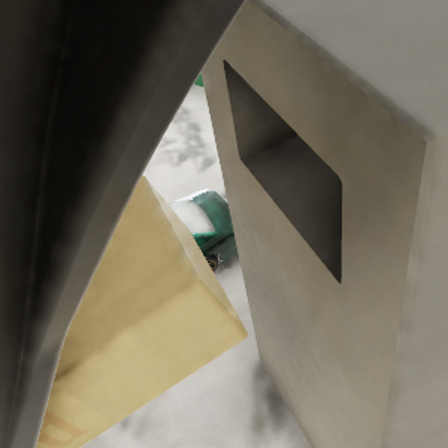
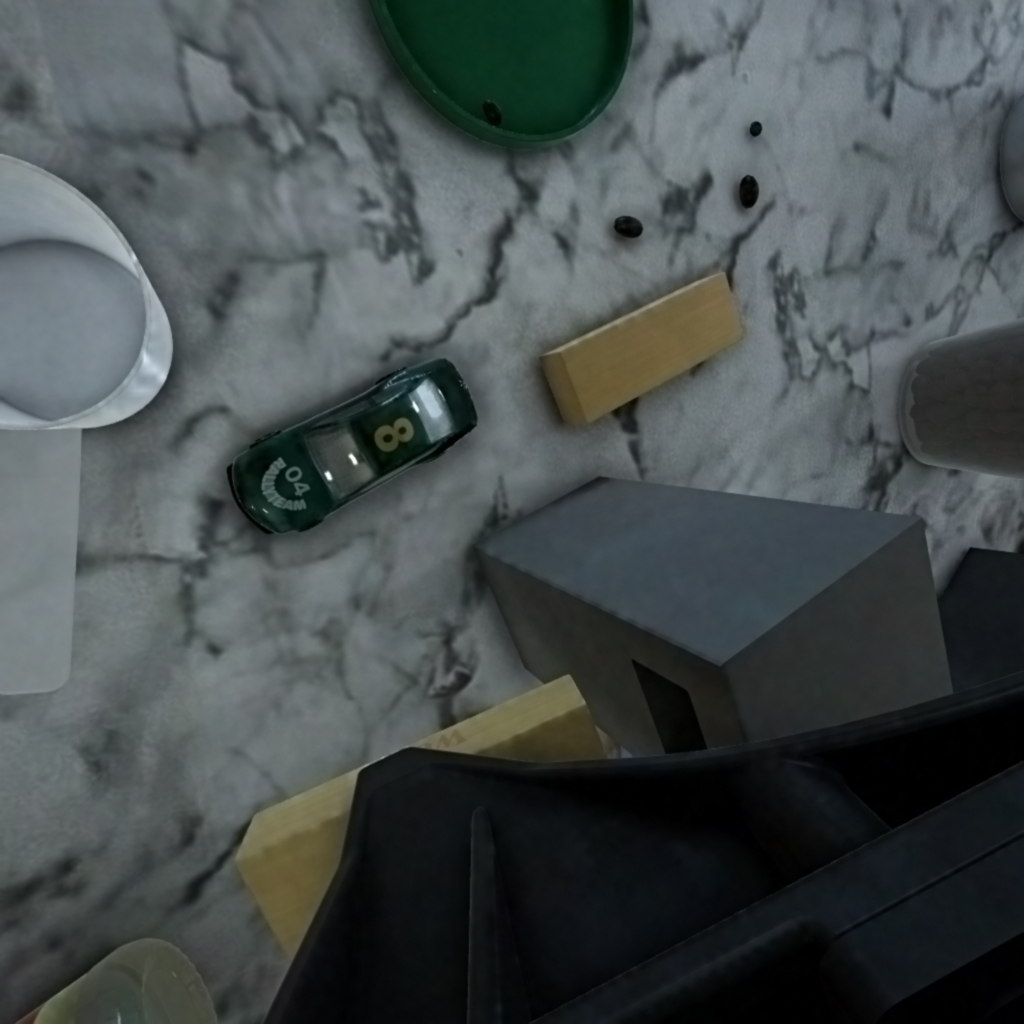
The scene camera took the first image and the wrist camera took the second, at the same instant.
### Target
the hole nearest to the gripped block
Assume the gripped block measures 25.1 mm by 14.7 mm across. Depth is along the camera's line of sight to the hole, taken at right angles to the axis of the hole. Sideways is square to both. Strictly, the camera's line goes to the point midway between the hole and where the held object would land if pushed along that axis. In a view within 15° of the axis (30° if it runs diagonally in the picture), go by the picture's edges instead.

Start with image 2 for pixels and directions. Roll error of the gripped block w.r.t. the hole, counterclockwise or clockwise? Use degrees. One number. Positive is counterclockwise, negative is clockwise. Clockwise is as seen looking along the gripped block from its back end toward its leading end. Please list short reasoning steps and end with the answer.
Across its leading end, its midline runs from (577, 686) to (617, 784)
Matched to the hole, that would run from (578, 689) to (615, 780)
So it's rolled about 6° counterclockwise
Answer: 6

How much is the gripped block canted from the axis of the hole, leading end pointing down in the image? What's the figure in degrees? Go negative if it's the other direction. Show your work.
Leading end at (597, 736)
50 mm back along its center line: (380, 835)
If it were straight, that would be at (387, 887)
The difference has a component of 50.8 px up in the image
At about 5.41 px/mm, that's 50.8 / 5.41 = 9.4 mm
Its back end leans asin(9.4 / 50) = 11° that way, so its leading end points down in the image
Answer: 11

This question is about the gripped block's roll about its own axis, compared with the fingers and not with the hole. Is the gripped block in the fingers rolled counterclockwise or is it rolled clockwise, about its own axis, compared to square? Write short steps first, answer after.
Across its leading end, its midline runs from (577, 686) to (617, 784)
Square in the fingers, that would run from (579, 690) to (614, 779)
So it's rolled about 8° counterclockwise
Answer: counterclockwise

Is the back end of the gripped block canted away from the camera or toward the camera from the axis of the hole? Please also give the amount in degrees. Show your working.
If it were straight, the gripped block would be seen about 75° from end-on
It's seen about 87° from end-on
Its back end leans 87 - 75 = 12° away from the camera, so its leading end points toward the camera
Answer: 12° away

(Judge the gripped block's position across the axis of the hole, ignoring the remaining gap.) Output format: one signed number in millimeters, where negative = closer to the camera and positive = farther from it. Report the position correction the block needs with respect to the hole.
-6.2
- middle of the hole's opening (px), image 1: (279, 166)
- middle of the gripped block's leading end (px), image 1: (193, 249)
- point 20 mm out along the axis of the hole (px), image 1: (135, 230)
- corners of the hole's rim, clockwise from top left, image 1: (222, 57), (342, 179), (341, 286), (239, 158)
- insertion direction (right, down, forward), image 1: [0.91, -0.41, 0.06]
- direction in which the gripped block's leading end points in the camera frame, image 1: [0.81, -0.57, -0.15]
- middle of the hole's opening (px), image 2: (676, 728)
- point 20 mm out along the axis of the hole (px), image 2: (601, 785)
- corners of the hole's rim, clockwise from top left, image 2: (630, 658), (688, 690), (725, 803), (667, 759)
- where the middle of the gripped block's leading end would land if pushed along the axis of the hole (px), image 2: (644, 702)
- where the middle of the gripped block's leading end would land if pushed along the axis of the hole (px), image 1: (278, 211)

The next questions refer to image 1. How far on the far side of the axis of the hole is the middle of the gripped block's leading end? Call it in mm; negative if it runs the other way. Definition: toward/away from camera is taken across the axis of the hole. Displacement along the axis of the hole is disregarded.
8.4

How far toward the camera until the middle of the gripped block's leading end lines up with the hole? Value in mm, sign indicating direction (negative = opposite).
8.4
